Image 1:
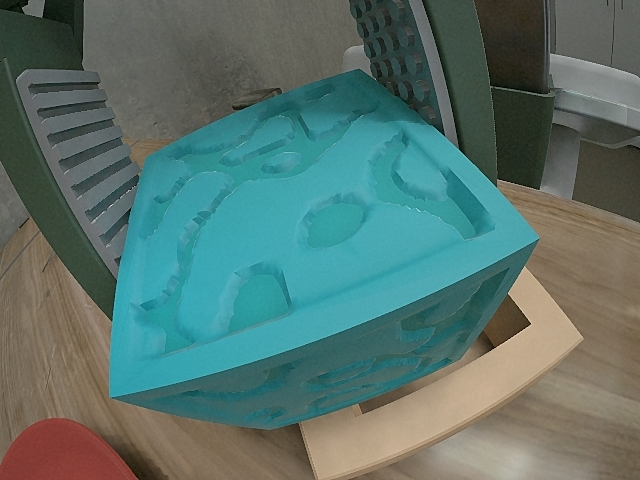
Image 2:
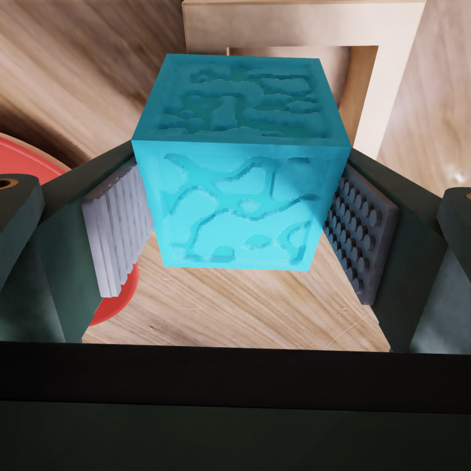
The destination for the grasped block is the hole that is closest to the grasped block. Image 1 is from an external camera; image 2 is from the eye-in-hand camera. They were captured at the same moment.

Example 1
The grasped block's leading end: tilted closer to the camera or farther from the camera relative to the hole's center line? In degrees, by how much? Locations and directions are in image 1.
farther, 8°

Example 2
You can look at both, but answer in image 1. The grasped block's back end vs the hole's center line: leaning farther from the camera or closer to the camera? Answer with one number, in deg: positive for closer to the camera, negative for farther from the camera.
8

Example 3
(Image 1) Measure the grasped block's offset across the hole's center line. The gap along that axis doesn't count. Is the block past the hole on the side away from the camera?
No

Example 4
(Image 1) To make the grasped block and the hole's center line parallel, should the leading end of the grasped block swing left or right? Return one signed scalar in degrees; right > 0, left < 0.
1

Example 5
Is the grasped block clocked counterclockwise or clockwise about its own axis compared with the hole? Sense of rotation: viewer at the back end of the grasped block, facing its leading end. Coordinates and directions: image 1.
clockwise

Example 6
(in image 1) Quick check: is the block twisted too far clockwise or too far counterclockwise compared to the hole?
clockwise
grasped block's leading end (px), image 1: (334, 314)
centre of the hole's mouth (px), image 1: (407, 296)
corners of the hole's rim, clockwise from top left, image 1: (301, 268), (436, 211), (531, 324), (355, 417)
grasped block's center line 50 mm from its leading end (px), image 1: (263, 174)
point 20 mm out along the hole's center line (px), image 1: (404, 251)
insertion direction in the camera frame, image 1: [0.26, 0.68, 0.69]
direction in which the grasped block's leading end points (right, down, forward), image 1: [0.24, 0.58, 0.78]
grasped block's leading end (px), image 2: (240, 125)
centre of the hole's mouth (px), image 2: (294, 121)
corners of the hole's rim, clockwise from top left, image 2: (226, 47), (378, 45), (345, 177), (230, 177)
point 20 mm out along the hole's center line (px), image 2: (301, 143)
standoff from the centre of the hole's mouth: 6 mm
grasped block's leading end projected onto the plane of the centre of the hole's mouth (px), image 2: (240, 119)
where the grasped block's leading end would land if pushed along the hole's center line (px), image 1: (338, 323)
